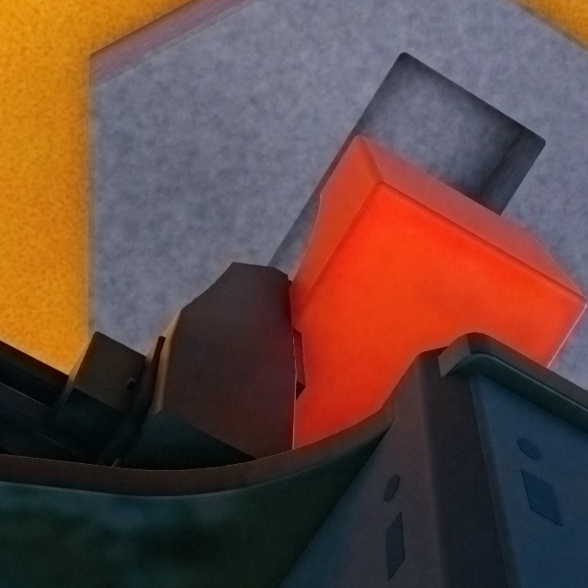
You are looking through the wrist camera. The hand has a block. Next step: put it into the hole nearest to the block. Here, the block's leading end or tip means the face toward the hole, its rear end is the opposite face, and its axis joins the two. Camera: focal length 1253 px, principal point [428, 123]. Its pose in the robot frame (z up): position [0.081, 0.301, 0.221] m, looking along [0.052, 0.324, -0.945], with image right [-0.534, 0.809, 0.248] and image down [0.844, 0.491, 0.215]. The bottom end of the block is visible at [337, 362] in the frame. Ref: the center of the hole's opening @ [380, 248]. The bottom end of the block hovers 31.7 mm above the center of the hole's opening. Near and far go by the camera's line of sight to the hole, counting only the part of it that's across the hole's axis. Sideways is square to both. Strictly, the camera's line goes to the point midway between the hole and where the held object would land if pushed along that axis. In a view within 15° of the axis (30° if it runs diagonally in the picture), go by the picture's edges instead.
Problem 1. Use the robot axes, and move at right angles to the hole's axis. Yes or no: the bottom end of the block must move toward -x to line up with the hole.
Yes
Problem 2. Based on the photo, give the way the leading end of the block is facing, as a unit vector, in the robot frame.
[-0.02, 0.11, -0.99]
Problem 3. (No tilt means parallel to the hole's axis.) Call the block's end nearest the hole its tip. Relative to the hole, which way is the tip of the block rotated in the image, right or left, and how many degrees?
Right, 4 degrees
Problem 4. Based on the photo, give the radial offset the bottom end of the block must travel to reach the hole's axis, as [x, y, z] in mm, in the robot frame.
[-11.4, 8.1, 0.0]
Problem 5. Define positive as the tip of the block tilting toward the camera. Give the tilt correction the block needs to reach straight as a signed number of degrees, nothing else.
5
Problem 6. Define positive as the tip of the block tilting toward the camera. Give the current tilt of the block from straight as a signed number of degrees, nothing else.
-5
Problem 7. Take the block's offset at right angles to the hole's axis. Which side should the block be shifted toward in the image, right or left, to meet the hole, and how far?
Right, 14 mm
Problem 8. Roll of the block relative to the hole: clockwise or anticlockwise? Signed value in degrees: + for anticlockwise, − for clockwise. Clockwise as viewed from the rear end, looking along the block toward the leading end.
+1
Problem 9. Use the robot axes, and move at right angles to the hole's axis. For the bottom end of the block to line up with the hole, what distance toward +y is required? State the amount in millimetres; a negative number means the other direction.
+8
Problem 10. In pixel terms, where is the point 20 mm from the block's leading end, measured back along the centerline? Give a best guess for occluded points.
[348, 421]
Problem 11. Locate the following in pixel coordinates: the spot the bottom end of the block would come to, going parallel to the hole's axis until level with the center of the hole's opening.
[302, 284]
